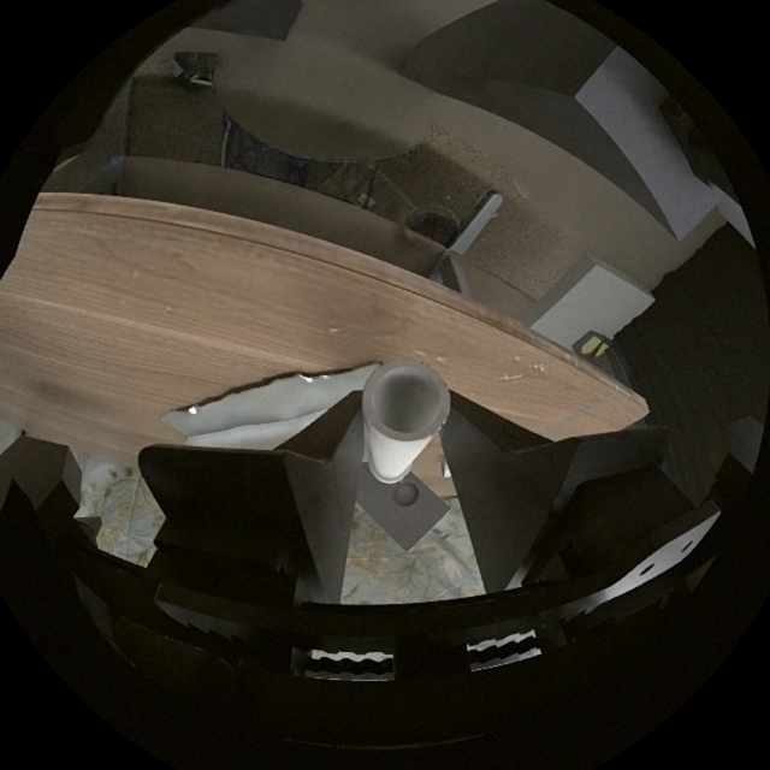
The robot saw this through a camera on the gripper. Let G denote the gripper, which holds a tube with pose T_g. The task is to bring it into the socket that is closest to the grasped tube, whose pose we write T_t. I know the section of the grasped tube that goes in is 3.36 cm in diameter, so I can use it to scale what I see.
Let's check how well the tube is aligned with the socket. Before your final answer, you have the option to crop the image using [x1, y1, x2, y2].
[300, 390, 460, 550]
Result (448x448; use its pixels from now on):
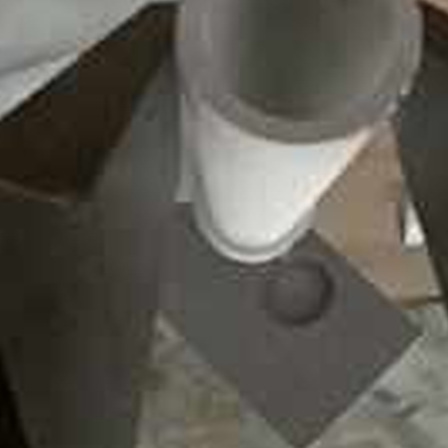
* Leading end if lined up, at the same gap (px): (280,218)

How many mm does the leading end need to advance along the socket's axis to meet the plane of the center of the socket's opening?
Hard to tell from nearly end-on: roughly 93 to 133 mm. A side view would settle it.

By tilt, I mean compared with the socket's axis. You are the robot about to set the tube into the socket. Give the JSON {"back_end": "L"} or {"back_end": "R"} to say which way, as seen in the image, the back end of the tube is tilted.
{"back_end": "R"}

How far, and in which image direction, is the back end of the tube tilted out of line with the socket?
6° to the right
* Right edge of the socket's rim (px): (334,288)
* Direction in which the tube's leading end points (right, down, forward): [-0.01, 0.36, 0.93]
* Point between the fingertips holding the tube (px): (272,37)

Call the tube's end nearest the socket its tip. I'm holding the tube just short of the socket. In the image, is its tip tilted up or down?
Up

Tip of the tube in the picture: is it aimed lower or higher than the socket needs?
higher
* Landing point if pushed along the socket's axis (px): (276,282)
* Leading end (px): (252,208)

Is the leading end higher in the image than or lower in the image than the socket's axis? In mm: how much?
Higher, 3.8 mm
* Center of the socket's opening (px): (296,289)
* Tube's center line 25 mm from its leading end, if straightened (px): (244,184)
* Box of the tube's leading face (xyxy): [198, 155, 306, 261]
